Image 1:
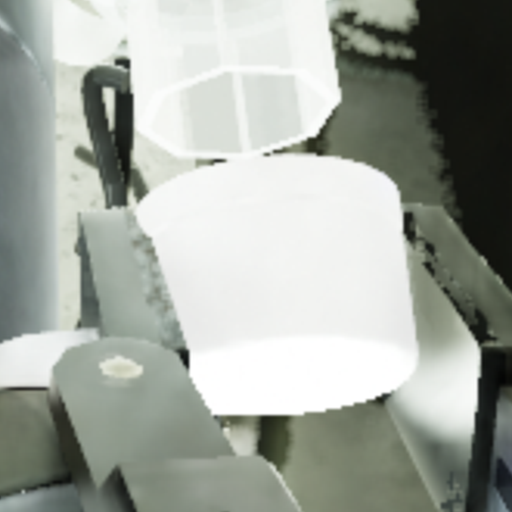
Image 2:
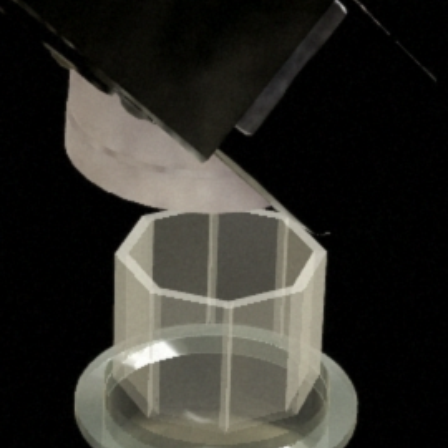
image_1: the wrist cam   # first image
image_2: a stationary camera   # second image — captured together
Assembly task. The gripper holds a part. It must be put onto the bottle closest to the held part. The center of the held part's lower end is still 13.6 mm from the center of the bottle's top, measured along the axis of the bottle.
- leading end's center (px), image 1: (264, 209)
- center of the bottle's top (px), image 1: (237, 115)
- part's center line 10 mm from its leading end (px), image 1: (273, 294)
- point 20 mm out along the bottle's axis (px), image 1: (257, 273)
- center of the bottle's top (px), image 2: (221, 252)
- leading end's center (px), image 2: (197, 148)
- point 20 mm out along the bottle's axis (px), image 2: (227, 95)
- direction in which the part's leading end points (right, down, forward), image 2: [-0.09, 0.86, 0.51]
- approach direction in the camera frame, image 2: [-0.05, 0.86, 0.51]
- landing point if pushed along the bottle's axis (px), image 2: (194, 255)
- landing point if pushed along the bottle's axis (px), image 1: (250, 102)
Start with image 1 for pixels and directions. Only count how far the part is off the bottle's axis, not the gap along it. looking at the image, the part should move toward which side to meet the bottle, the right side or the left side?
the left side
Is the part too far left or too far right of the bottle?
right
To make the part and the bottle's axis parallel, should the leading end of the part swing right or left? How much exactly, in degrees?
left, 2°
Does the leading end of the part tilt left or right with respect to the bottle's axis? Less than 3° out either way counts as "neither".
neither
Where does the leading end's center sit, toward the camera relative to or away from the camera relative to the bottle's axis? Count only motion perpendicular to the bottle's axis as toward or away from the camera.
toward
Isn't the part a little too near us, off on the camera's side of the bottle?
Yes
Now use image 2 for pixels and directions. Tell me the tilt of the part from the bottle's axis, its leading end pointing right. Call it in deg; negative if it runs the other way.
-2
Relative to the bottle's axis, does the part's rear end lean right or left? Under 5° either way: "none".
none
